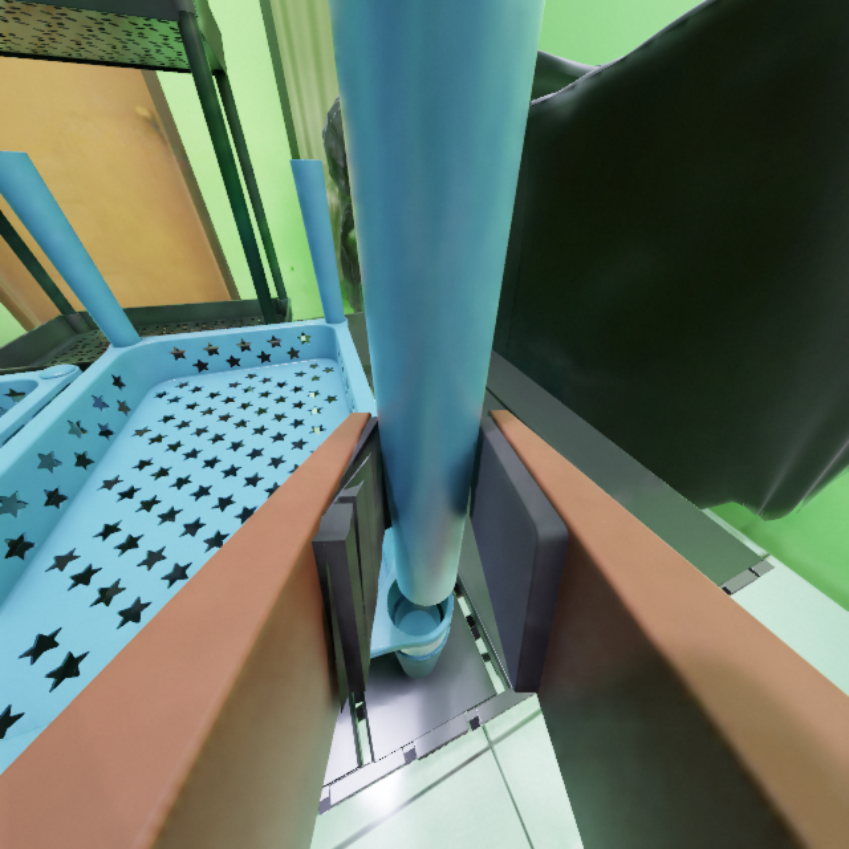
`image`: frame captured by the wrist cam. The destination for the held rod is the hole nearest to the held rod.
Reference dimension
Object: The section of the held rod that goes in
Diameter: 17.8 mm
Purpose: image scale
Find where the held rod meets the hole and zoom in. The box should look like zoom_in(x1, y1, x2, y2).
zoom_in(270, 360, 600, 690)
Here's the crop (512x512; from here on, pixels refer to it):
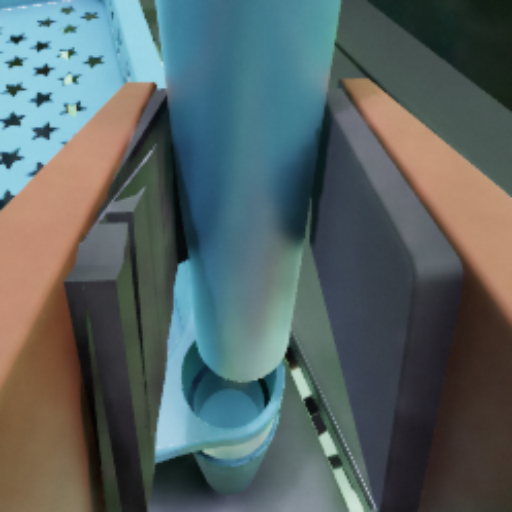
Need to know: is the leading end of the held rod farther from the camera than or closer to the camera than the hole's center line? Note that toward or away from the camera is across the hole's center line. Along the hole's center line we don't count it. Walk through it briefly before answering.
Bottom at [242, 335], hole at [228, 372]
Gap along the axis ≈ 12.8 mm
Pushed straight in, it lands at [241, 362]
Its miss has a component of 9.5 px farther from the camera
Scale that way ≈ 5.22 px/mm
Offset = 9.5 / 5.22 = 1.8 mm
Answer: farther
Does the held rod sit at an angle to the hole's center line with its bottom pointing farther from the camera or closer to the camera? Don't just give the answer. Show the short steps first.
If it were straight, the held rod would be seen about 23° from end-on
It's seen about 29° from end-on
Its back end leans 29 - 23 = 6° farther from the camera, so its bottom points closer to the camera
Answer: closer
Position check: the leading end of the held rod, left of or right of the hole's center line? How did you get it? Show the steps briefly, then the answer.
Bottom at [242, 335], hole at [228, 372]
Gap along the axis ≈ 12.8 mm
Pushed straight in, it lands at [241, 362]
Its miss has a component of 12.9 px right
Scale that way ≈ 4.81 px/mm
Offset = 12.9 / 4.81 = 2.7 mm
Answer: right
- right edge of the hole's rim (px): [275, 372]
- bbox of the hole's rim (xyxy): [181, 324, 275, 427]
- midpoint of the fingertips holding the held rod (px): [247, 170]
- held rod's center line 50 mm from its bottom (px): [245, 129]
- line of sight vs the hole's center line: 19°
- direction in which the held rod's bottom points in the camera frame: [-0.01, 0.83, 0.56]
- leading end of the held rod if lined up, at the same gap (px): [228, 345]
